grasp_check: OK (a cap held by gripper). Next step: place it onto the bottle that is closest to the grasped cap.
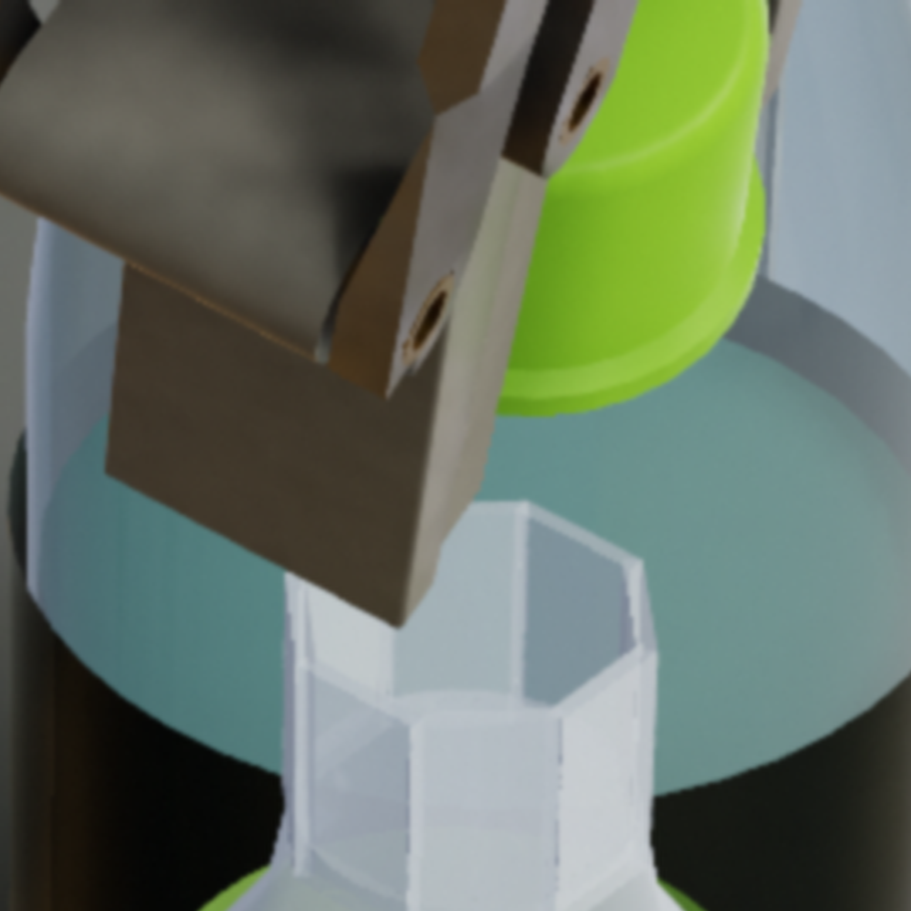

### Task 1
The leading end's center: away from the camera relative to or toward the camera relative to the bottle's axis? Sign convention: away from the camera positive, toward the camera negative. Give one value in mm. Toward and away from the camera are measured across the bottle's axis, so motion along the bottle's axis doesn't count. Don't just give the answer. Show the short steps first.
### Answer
Leading end at [515, 217], bottle at [470, 610]
Gap along the axis ≈ 38.2 mm
Pushed straight on, it lands at [498, 668]
Its miss has a component of 56.9 px toward the camera
Scale that way ≈ 8.92 px/mm
Offset = 56.9 / 8.92 = 6.4 mm
Final answer: -6.4
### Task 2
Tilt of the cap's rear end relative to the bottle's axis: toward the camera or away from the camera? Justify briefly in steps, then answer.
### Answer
Leading end at [515, 217]
10 mm back along its center line: [526, 123]
If it were straight, that would be at [519, 93]
The difference has a component of 24.9 px toward the camera
At about 8.73 px/mm, that's 24.9 / 8.73 = 2.9 mm
Its rear end leans asin(2.9 / 10) = 17° that way, so its leading end points away from the camera
Final answer: toward
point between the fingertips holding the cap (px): [450, 260]
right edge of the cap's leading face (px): [762, 233]
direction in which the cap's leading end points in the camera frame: [-0.05, 0.57, 0.82]
